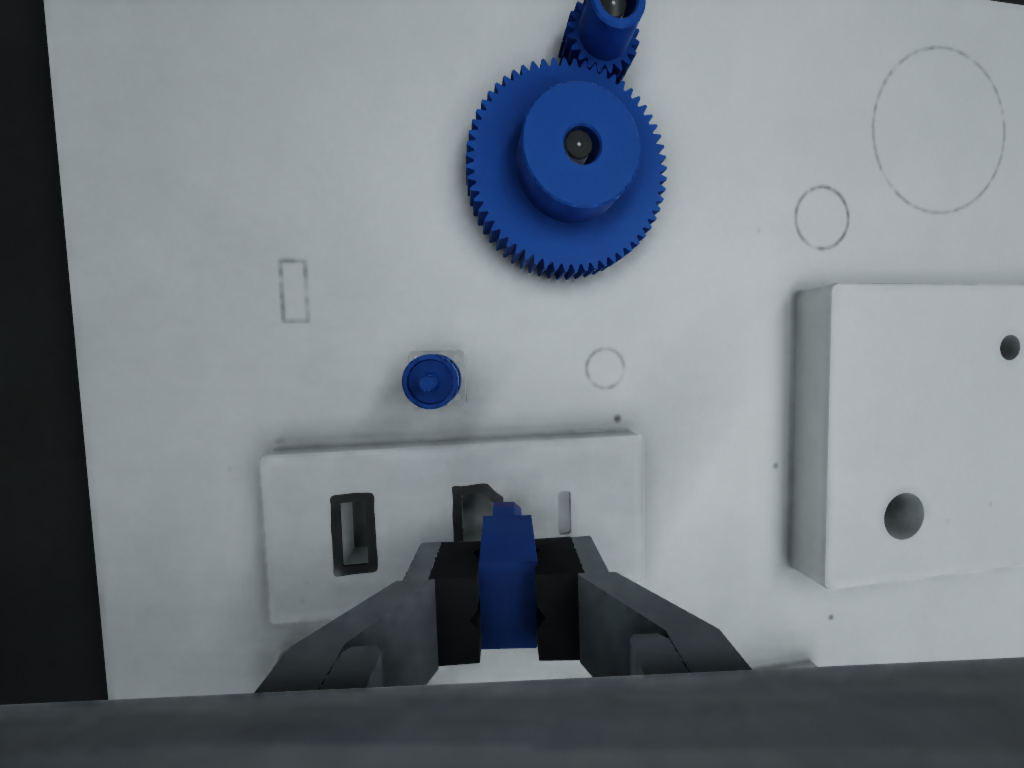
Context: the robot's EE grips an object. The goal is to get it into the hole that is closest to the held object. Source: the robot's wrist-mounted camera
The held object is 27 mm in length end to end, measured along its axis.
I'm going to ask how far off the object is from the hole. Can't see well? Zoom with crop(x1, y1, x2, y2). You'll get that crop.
crop(390, 420, 600, 630)
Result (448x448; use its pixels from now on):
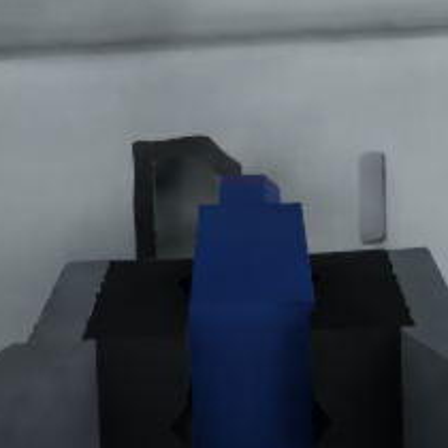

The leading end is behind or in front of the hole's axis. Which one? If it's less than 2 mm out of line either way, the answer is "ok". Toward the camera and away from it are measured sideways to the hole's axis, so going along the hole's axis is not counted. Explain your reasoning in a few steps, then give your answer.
Leading end at (250, 231), hole at (188, 218)
Gap along the axis ≈ 9.0 mm
Pushed straight in, it lands at (243, 202)
Its miss has a component of 4.9 px toward the viewer
Scale that way ≈ 6.64 px/mm
Offset = 4.9 / 6.64 = 0.7 mm
Answer: ok

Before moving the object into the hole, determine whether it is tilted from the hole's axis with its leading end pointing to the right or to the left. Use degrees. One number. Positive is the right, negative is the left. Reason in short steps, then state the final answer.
Leading end at (250, 231)
20 mm back along its center line: (252, 344)
If it were straight, that would be at (271, 319)
The difference has a component of 23.1 px to the left
At about 9.38 px/mm, that's 23.1 / 9.38 = 2.5 mm
Its rear end leans asin(2.5 / 20) = 7° that way, so its leading end points to the right
Answer: 7

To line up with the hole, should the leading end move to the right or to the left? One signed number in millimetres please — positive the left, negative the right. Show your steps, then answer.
Leading end at (250, 231), hole at (188, 218)
Gap along the axis ≈ 9.0 mm
Pushed straight in, it lands at (243, 202)
Its miss has a component of 56.2 px to the right
Scale that way ≈ 6.89 px/mm
Offset = 56.2 / 6.89 = 8.2 mm
Answer: 8.2

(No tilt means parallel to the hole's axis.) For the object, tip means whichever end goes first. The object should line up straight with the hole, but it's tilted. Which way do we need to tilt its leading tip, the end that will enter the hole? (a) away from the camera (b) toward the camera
a

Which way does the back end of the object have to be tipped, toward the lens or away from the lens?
Toward the lens
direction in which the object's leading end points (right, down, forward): [-0.02, -0.19, 0.98]
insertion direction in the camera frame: [-0.13, -0.05, 0.99]
